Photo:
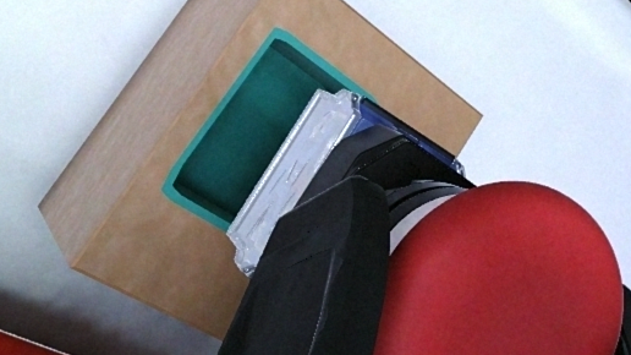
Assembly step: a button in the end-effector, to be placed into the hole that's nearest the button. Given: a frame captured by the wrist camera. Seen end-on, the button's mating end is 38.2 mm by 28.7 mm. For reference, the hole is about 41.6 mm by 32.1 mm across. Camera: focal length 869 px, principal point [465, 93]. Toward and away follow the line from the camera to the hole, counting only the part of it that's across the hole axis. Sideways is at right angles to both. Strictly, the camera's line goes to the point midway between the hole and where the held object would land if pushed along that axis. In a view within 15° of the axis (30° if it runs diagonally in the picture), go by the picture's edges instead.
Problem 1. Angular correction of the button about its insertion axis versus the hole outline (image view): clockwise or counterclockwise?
clockwise

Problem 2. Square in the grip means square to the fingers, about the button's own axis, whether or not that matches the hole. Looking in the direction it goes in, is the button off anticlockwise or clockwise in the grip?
clockwise

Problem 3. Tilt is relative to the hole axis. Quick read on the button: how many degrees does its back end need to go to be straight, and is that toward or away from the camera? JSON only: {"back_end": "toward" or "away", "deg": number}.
{"back_end": "away", "deg": 6}

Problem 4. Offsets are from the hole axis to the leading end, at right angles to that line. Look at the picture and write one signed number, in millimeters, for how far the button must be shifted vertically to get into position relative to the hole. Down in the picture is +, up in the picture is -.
-3.0 mm

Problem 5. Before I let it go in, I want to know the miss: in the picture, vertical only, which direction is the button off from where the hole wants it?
Down
